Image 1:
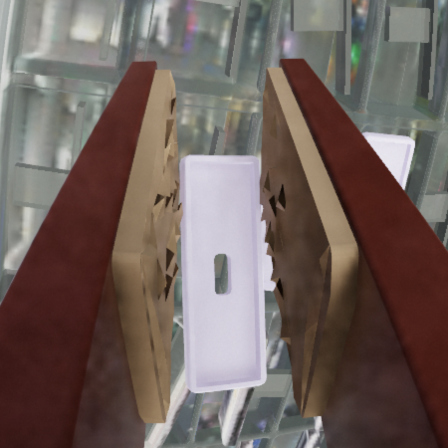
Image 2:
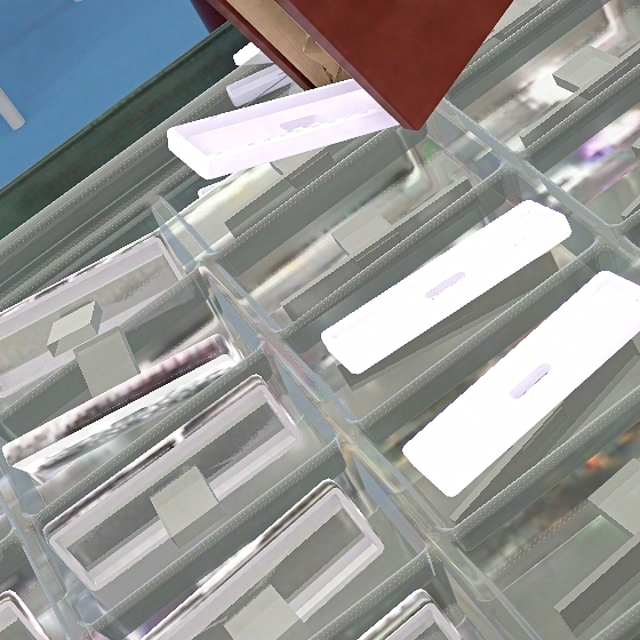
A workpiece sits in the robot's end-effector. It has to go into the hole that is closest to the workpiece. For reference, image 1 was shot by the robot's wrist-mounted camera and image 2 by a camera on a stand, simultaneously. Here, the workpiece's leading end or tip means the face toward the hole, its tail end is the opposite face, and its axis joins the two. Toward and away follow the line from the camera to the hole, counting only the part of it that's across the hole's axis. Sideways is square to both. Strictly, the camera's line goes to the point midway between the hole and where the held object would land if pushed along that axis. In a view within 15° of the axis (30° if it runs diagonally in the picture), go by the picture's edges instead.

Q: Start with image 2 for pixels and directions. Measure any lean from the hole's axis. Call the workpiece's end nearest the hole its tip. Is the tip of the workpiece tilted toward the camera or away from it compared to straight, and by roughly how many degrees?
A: Toward the camera, 9°
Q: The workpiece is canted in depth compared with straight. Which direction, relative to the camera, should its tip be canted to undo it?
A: Away from the camera
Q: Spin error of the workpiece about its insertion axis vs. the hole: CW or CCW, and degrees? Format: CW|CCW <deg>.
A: CCW 4
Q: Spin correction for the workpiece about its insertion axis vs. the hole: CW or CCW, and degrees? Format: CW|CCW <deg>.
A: CW 4
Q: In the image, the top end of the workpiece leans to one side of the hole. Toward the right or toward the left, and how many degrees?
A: Toward the right, 24°
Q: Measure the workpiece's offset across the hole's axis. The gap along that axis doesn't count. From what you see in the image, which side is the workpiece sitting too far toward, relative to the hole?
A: The left
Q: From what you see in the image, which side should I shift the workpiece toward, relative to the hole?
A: The right
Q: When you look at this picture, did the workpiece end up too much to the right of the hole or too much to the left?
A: left
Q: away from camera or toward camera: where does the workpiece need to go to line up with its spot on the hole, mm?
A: away from camera, 1.8 mm
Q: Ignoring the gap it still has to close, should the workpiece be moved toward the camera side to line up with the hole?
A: No
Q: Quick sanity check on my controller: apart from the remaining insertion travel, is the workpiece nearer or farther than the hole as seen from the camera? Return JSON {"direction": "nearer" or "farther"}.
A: {"direction": "nearer"}
